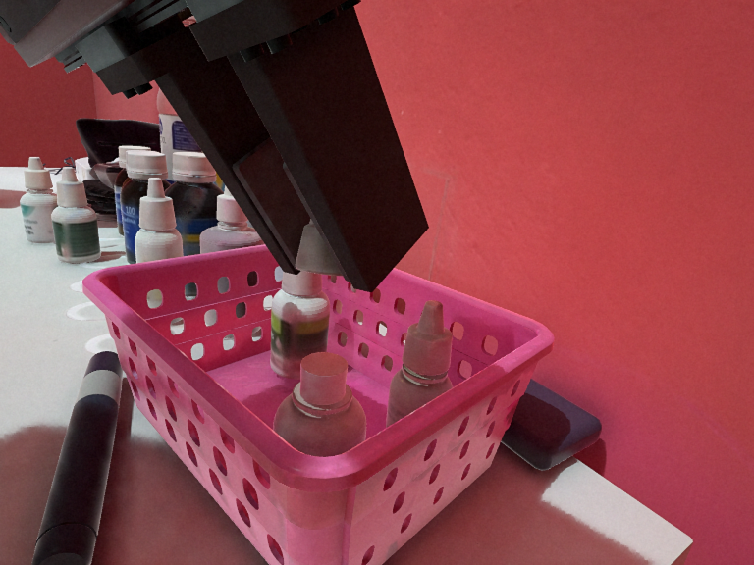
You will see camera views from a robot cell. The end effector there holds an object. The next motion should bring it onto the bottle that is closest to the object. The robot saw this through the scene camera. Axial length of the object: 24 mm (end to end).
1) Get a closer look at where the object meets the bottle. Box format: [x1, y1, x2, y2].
[230, 230, 420, 420]
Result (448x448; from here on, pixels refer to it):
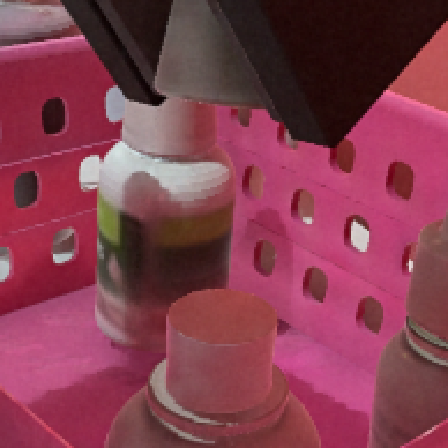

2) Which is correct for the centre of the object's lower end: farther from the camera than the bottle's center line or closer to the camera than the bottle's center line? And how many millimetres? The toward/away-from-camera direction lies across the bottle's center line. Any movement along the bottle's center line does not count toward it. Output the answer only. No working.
0.3 mm farther

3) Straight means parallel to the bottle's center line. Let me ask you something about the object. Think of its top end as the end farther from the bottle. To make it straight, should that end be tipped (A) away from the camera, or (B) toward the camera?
B

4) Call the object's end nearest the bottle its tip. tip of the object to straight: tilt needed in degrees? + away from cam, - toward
+13°
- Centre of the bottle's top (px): (223, 314)
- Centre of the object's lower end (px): (235, 99)
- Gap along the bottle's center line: 29.7 mm
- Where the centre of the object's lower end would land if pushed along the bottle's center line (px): (222, 313)
